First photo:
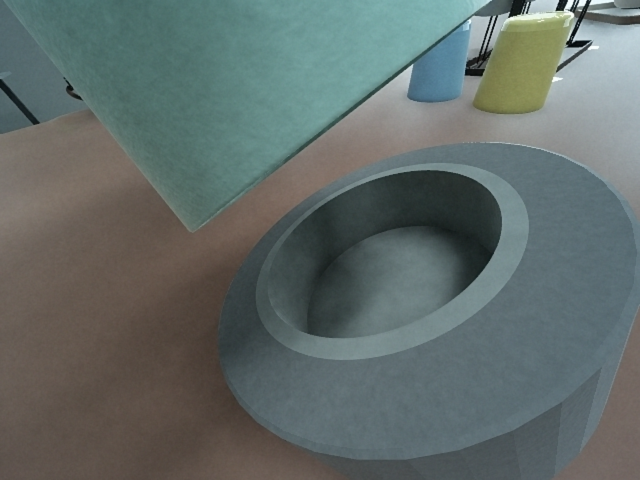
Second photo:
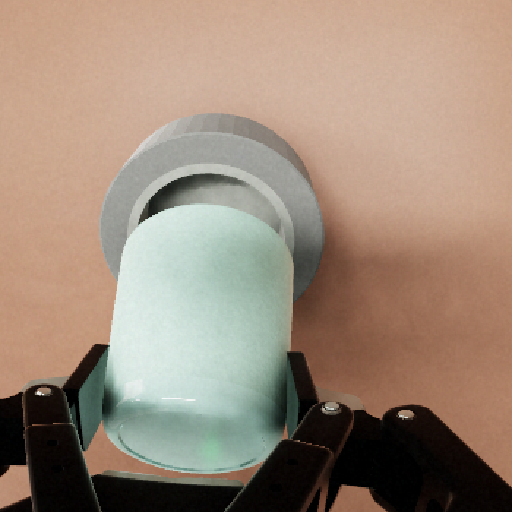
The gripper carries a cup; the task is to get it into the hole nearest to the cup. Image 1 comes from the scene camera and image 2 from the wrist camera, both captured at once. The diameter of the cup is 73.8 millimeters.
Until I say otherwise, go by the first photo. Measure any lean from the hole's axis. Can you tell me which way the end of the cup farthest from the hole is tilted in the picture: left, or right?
Left
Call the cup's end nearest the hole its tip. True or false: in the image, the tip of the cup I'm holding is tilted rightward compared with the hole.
True
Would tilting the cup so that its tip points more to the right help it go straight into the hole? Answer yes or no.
no
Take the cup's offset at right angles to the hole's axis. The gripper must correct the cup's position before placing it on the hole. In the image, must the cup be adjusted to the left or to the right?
To the left
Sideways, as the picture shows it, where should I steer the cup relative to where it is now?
Further left
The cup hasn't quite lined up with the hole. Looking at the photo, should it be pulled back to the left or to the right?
It should be pulled back to the left.
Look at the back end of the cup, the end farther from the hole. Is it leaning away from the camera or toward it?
Away
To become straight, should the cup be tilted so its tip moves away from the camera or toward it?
It should be tilted so its tip moves away from the camera.
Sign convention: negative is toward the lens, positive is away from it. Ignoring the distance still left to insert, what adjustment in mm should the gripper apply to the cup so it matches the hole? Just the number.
4.1
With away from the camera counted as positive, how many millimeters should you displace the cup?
4.1 mm
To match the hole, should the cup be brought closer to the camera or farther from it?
Farther
